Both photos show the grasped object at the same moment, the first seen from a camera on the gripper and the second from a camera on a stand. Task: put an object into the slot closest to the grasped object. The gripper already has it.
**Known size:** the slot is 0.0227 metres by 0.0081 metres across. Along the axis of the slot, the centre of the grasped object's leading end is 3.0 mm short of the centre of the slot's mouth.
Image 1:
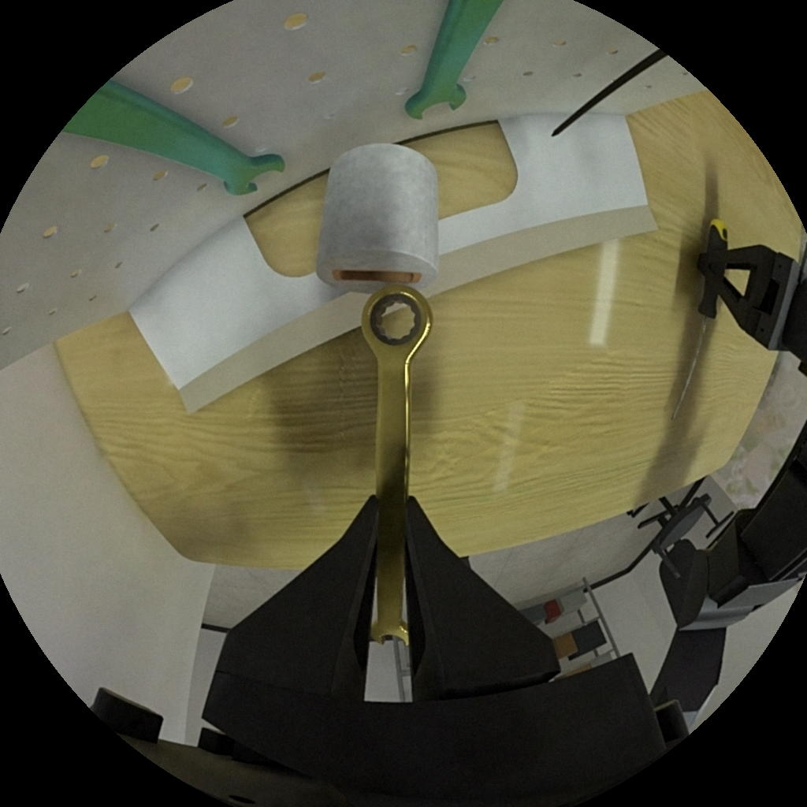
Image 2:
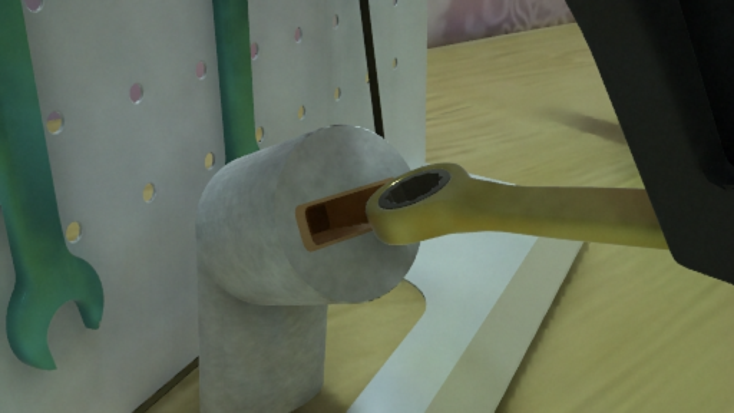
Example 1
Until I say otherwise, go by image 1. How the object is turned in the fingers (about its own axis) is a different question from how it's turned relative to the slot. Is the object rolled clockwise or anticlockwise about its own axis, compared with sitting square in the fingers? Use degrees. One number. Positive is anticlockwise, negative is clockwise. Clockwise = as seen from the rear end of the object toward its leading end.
12.9

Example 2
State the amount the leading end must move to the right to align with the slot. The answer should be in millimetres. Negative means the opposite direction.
-6.9

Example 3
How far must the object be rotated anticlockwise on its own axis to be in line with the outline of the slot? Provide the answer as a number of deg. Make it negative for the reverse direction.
-16.9

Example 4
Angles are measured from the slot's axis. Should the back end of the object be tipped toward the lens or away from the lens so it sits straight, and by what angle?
Toward the lens, 9.2°
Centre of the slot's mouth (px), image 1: [376, 276]
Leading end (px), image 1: [398, 285]
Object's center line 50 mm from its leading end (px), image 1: [393, 443]
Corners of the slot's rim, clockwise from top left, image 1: [338, 270], [415, 273], [411, 282], [341, 279]
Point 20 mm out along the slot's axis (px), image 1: [373, 338]
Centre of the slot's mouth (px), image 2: [353, 213]
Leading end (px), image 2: [386, 200]
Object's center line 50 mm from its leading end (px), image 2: [578, 212]
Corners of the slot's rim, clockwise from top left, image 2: [303, 208], [389, 181], [399, 217], [314, 246]
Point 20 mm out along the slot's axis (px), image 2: [411, 202]
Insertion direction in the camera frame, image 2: [-0.56, 0.11, 0.82]
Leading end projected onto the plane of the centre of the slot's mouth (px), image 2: [377, 202]
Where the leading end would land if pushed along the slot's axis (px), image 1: [399, 276]
